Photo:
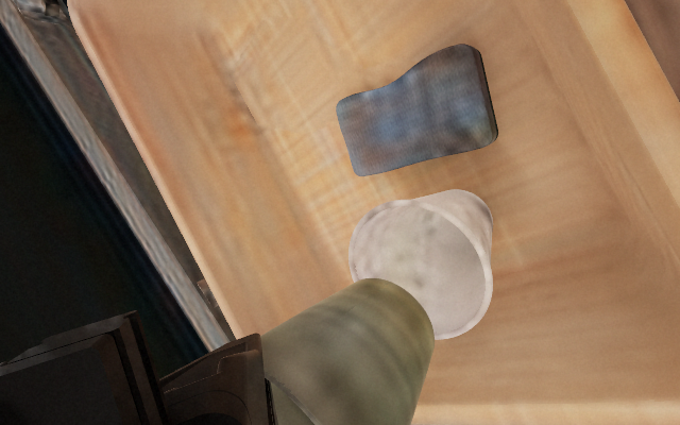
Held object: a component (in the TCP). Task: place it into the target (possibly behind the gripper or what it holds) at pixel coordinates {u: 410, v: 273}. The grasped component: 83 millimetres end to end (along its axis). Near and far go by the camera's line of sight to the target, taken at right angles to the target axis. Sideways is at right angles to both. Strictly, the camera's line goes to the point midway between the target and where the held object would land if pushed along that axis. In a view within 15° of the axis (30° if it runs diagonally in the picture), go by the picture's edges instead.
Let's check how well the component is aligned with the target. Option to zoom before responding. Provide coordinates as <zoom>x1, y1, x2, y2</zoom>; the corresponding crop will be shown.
<zoom>240, 45, 620, 425</zoom>
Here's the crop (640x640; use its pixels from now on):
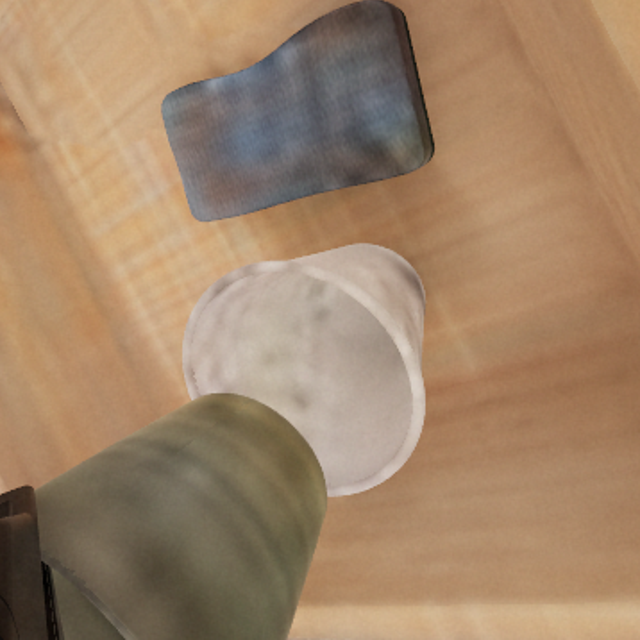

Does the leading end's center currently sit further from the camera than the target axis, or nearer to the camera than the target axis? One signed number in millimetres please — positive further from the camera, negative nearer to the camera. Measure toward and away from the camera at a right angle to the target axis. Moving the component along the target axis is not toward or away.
14.3

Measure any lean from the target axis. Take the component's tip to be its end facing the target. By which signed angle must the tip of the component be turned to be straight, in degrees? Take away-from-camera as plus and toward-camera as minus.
+4°

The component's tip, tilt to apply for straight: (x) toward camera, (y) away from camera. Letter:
y

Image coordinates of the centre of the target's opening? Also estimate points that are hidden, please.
[287, 384]

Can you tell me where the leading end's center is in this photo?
[248, 464]

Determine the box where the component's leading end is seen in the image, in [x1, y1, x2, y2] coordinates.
[180, 390, 328, 536]

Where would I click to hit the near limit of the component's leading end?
[290, 418]

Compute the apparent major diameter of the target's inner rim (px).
244 px

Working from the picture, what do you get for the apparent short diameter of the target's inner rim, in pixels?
195 px

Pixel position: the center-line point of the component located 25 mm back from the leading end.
[207, 514]

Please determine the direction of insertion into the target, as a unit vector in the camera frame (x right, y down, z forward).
[0.56, -0.28, 0.78]

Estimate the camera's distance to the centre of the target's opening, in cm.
20.3 cm

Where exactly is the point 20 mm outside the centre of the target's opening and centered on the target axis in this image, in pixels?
[262, 410]

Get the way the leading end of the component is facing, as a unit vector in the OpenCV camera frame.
[0.58, -0.33, 0.75]

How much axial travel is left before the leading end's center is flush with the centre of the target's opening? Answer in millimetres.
27.3 mm

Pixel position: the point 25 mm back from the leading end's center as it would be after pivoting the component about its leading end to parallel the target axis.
[209, 511]

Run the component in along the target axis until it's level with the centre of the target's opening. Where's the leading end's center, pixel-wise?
[282, 424]

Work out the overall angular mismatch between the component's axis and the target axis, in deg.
4°
